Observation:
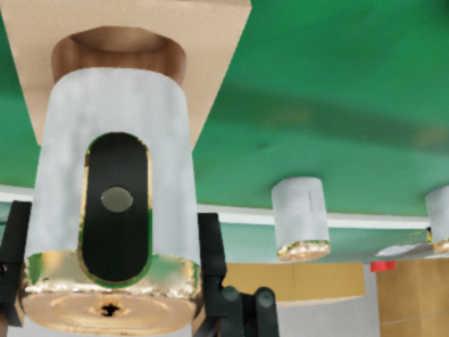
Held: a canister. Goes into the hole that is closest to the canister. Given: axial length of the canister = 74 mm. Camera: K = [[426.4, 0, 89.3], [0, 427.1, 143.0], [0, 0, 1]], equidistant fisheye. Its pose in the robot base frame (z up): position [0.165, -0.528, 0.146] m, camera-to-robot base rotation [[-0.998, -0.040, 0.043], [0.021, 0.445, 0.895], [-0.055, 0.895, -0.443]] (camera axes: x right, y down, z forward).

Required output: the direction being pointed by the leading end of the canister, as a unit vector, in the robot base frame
[0.00, 0.20, -0.98]

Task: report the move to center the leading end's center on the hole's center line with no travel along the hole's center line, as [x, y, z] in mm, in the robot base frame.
[-0.1, -0.2, 0.0]

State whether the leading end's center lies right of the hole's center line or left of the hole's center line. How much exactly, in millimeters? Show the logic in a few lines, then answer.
Leading end at (117, 115), hole at (118, 74)
Gap along the axis ≈ 18.0 mm
Pushed straight in, it lands at (118, 75)
Its miss has a component of 0.3 px left
Scale that way ≈ 2.57 px/mm
Offset = 0.3 / 2.57 = 0.1 mm
Answer: Left, 0.1 mm

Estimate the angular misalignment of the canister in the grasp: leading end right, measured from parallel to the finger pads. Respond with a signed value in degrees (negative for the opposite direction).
-1

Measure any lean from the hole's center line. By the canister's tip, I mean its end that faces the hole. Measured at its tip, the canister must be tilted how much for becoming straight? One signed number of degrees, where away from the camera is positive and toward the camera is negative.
-11°

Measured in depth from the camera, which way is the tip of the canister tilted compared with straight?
Away from the camera

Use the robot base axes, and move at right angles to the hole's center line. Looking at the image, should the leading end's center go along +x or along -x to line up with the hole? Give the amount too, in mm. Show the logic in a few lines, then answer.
Move right ≈ 0.1 mm, along [-1.00, -0.02, 0.00]
Move farther from the camera ≈ -0.2 mm, along [-0.02, 1.00, 0.00]
x: 0.1 × -1.0 + -0.2 × -0.02 = -0.1 mm
Answer: -x, 0.1 mm

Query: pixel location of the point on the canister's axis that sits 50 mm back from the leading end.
(112, 240)

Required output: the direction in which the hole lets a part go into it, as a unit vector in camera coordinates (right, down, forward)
[0.06, -0.89, 0.44]

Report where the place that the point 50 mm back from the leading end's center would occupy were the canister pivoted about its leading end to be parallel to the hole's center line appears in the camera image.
(112, 250)

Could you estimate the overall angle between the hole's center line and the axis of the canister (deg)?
11°

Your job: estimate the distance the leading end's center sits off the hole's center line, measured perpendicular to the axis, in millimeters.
0.3 mm
